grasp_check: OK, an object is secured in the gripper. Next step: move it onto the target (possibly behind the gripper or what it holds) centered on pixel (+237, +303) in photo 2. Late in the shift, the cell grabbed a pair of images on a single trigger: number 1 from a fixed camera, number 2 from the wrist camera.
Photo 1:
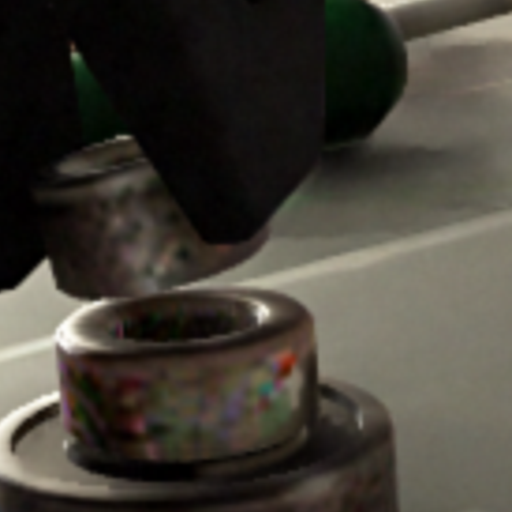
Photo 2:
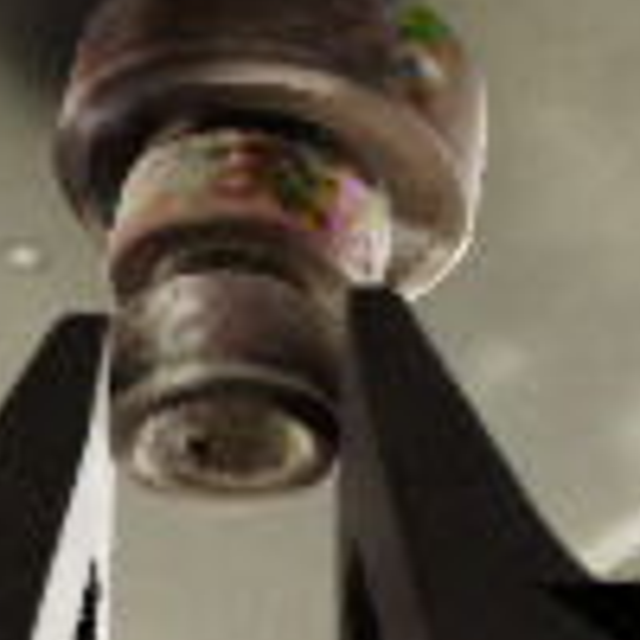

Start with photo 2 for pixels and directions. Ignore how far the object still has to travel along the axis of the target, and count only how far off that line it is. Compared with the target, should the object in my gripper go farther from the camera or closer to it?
It should go farther from the camera.

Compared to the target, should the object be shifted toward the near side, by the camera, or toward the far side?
Toward the far side, 2 mm.

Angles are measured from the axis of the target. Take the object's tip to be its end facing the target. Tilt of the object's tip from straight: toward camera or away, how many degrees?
Away, 3°

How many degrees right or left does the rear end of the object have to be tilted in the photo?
9° left.

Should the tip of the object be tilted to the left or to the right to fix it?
The tip should be tilted to the right.
